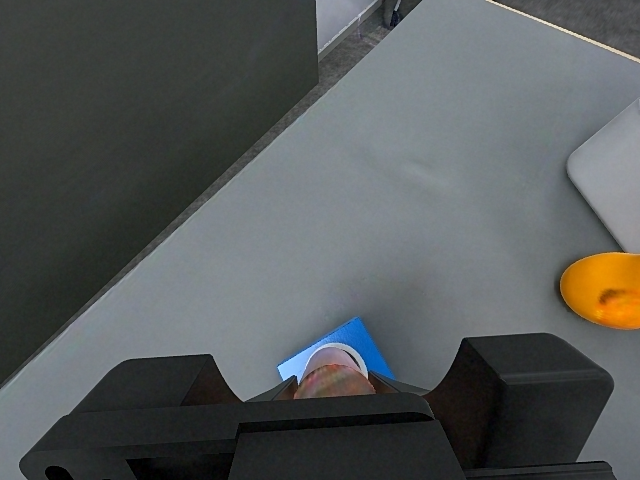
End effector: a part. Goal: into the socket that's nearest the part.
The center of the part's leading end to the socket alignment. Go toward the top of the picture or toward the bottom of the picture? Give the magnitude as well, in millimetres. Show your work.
Leading end at (331, 374), socket at (336, 377)
Gap along the axis ≈ 2.0 mm
Pushed straight in, it lands at (331, 374)
Its miss has a component of 2.8 px toward the top of the picture
Scale that way ≈ 1.31 px/mm
Offset = 2.8 / 1.31 = 2.1 mm
Answer: Down, 2.1 mm
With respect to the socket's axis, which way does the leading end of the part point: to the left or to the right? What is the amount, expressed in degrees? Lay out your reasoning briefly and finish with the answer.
Leading end at (331, 374)
50 mm back along its center line: (333, 390)
If it were straight, that would be at (332, 391)
The difference has a component of 0.8 px to the right
At about 1.53 px/mm, that's 0.8 / 1.53 = 0.5 mm
Its back end leans asin(0.5 / 50) = 1° that way, so its leading end points to the left
Answer: Left, 1°
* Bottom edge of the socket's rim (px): (336, 408)
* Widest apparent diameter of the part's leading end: 58 px
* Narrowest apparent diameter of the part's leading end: 51 px
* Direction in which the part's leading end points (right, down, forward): [0.02, 0.33, 0.94]
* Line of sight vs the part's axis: 10°
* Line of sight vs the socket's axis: 12°
